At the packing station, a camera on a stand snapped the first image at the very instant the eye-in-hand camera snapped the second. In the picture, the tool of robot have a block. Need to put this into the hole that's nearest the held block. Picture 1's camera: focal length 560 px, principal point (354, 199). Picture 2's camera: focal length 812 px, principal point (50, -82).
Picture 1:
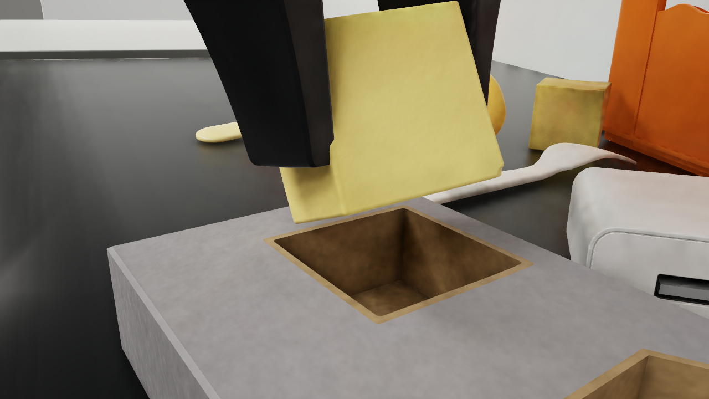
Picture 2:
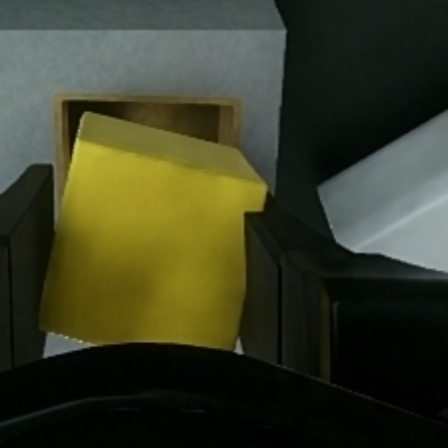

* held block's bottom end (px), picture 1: (391, 202)
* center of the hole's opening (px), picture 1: (393, 251)
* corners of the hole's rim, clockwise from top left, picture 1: (272, 240), (402, 206), (523, 263), (379, 319)
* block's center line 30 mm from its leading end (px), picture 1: (357, 62)
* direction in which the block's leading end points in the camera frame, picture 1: [0.24, 0.97, 0.00]
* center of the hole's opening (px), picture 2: (146, 174)
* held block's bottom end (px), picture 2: (145, 207)
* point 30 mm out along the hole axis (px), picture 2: (153, 272)
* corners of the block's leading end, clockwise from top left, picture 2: (83, 109), (240, 146), (207, 309), (49, 268)
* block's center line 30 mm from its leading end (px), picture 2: (150, 254)
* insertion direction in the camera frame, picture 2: [0.07, -0.35, 0.94]
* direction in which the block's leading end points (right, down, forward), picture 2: [0.08, 0.08, 0.99]
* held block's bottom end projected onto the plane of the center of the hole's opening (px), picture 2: (142, 173)
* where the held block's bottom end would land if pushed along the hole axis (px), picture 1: (389, 252)
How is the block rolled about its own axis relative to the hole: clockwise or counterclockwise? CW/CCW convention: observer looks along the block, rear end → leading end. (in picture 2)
clockwise
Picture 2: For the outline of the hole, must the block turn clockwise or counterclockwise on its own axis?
counterclockwise
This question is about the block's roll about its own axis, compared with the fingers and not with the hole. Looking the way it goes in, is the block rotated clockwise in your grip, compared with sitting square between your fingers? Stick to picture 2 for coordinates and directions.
Yes
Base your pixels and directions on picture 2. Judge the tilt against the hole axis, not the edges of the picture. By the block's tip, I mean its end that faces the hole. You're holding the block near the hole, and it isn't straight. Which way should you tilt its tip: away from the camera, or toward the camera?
toward
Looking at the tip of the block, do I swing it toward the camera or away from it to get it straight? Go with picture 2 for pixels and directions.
Toward
